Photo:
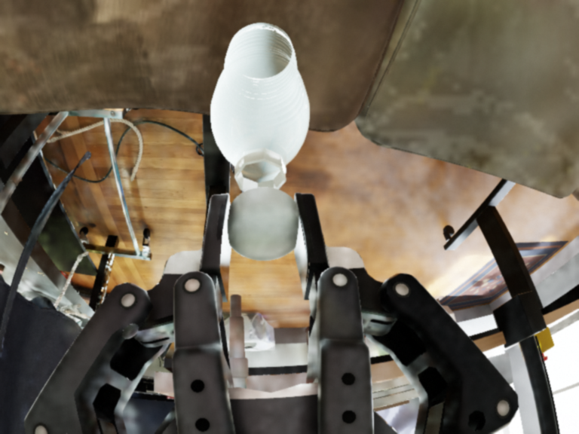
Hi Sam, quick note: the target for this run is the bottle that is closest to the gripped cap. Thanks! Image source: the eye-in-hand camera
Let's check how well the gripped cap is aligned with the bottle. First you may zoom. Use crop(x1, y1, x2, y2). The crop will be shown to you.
crop(210, 100, 350, 240)
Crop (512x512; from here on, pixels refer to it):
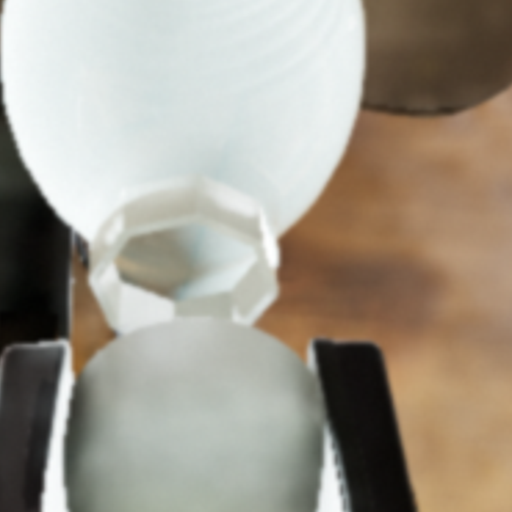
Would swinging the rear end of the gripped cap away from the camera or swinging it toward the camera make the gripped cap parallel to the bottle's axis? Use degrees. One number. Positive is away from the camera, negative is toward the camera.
13
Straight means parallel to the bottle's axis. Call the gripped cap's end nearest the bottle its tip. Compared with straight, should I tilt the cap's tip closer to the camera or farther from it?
Closer to the camera.
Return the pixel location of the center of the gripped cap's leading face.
(195, 426)
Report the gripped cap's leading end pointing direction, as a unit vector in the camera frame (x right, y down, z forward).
[-0.09, -0.62, 0.78]
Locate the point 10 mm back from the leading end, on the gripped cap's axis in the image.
(197, 485)
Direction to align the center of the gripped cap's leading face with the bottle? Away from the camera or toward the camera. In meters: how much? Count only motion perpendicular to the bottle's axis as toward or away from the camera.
away, 0.0017 m
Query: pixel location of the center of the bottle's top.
(184, 287)
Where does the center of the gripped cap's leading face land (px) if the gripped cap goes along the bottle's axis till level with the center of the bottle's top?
(190, 277)
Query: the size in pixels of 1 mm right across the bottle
7.8
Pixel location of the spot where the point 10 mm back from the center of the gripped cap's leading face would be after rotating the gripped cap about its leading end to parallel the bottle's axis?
(198, 499)
